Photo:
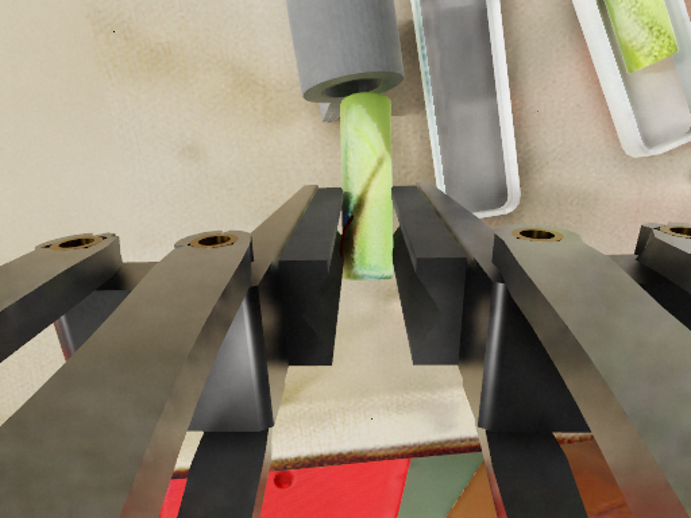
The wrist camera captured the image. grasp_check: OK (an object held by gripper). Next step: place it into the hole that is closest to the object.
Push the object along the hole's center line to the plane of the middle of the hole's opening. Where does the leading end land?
[364, 90]
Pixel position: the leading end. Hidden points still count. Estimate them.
[365, 101]
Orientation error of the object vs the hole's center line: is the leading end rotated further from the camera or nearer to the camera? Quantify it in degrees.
further, 11°
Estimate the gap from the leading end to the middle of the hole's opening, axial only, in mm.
3 mm
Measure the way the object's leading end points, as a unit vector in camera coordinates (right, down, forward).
[-0.01, -1.00, 0.02]
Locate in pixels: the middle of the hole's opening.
[352, 88]
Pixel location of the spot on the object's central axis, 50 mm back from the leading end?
[367, 272]
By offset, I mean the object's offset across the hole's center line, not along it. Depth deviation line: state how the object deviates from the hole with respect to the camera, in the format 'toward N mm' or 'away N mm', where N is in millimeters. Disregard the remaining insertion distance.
away 5 mm
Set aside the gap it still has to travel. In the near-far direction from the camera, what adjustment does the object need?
Move it nearer the camera.
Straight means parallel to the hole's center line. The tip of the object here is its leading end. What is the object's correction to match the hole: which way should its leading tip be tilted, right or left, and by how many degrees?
Left, 8 degrees
